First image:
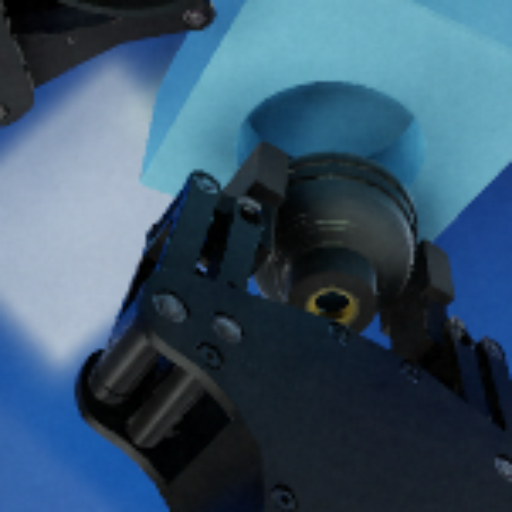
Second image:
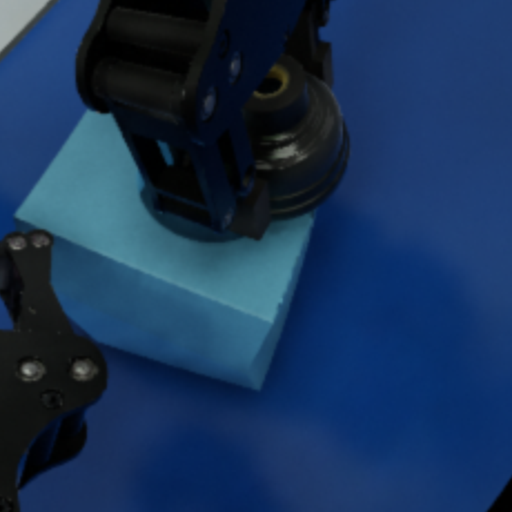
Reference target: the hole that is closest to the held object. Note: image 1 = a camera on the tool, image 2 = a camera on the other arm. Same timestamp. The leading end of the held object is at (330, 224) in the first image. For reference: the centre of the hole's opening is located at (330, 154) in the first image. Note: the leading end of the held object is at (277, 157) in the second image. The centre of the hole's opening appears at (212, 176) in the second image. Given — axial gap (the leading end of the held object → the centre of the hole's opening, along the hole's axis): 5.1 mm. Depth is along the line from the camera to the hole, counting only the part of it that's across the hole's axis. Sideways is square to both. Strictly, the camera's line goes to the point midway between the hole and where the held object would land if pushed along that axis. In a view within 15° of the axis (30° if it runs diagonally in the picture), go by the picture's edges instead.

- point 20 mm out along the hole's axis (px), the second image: (220, 128)
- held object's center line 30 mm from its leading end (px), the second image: (268, 83)
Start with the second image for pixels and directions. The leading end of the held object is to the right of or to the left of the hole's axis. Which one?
right
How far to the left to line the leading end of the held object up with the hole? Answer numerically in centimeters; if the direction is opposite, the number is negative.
+1.7
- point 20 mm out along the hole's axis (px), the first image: (330, 220)
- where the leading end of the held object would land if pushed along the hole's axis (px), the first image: (330, 208)
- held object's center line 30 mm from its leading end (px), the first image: (331, 305)
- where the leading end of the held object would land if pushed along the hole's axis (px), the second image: (274, 169)
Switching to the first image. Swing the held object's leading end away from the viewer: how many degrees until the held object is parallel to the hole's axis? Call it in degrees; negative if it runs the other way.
-15
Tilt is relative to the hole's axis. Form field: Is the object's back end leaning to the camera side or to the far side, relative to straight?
The back end leans 15° to the camera side.
